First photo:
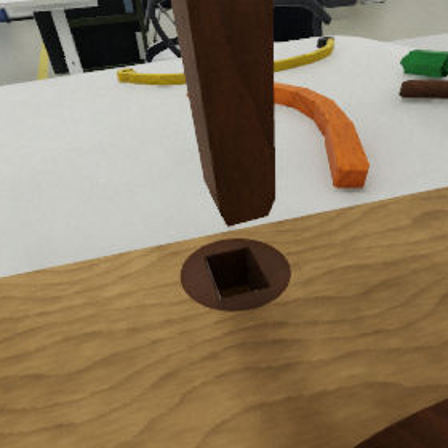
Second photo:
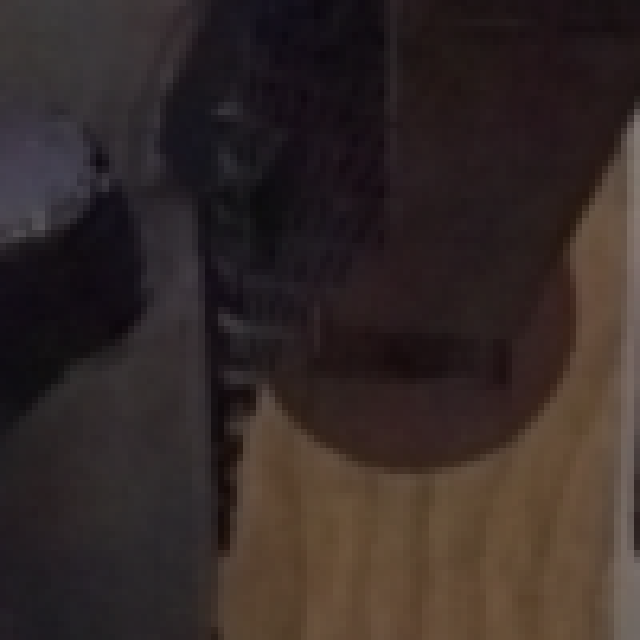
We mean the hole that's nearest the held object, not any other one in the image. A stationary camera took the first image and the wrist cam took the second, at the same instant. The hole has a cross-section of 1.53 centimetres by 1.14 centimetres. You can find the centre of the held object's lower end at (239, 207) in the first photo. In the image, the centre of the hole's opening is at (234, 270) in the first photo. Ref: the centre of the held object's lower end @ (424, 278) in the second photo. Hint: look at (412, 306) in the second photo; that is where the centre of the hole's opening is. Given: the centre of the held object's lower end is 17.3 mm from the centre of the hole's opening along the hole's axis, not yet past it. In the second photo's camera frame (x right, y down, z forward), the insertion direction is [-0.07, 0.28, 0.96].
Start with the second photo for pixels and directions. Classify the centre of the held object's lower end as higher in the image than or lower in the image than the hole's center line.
lower
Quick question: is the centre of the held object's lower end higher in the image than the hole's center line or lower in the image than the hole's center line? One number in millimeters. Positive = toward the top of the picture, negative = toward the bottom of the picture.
-1.5
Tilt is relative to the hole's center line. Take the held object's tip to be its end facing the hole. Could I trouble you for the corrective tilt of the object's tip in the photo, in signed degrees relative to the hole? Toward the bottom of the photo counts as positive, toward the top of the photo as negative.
-4°
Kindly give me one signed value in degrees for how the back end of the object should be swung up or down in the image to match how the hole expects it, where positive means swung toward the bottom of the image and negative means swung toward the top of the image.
+4°
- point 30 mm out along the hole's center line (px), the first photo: (229, 144)
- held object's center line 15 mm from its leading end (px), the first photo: (231, 130)
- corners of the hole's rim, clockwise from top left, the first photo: (205, 257), (248, 248), (267, 286), (219, 297)
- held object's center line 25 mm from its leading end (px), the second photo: (461, 174)
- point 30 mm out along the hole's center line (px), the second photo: (442, 221)
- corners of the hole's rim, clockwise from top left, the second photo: (323, 230), (509, 245), (502, 384), (312, 369)
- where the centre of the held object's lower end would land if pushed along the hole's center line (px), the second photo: (408, 324)
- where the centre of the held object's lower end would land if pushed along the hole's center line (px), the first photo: (240, 270)
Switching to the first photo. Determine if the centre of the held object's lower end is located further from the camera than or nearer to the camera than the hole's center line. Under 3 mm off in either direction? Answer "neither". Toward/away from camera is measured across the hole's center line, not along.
neither
